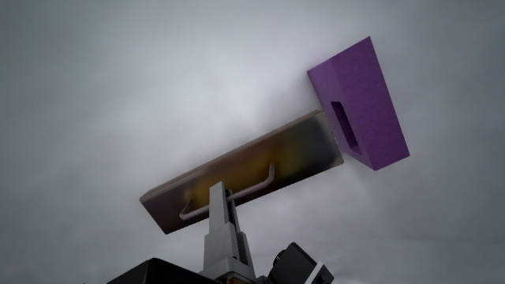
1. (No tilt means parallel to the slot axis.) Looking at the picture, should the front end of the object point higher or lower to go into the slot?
higher

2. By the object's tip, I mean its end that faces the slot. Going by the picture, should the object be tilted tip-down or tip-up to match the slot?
tip-up

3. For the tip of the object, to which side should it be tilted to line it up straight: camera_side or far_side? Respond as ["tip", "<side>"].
["tip", "far_side"]

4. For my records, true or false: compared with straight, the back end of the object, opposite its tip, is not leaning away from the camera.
False

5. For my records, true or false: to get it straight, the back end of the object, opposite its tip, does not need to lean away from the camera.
True
